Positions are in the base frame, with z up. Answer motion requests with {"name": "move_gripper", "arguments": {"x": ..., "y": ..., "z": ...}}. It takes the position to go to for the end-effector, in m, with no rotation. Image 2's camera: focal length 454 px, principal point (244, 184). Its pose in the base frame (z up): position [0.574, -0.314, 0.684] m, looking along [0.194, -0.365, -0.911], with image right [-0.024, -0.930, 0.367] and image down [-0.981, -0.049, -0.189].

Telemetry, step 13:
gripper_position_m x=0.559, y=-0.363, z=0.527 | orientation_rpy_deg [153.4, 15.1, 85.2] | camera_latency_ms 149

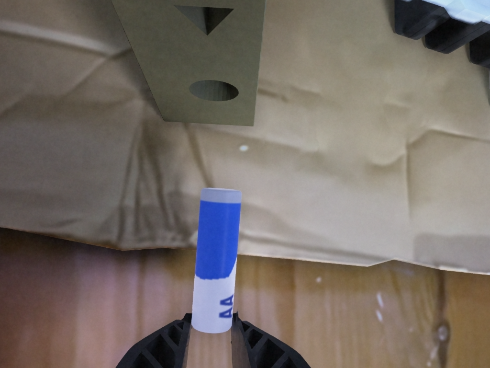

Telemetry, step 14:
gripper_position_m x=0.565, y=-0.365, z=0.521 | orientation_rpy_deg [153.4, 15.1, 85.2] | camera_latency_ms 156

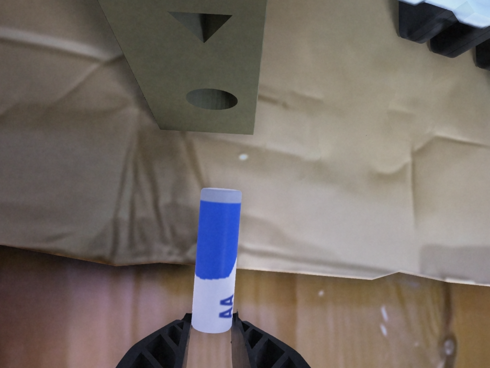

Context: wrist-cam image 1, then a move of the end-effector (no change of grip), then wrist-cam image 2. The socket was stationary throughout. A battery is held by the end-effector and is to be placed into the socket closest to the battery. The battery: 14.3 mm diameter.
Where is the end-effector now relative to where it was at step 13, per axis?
x=0.006, y=-0.002, z=-0.006
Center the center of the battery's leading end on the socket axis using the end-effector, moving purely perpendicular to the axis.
{"name": "move_gripper", "arguments": {"x": 0.566, "y": -0.357, "z": 0.529}}
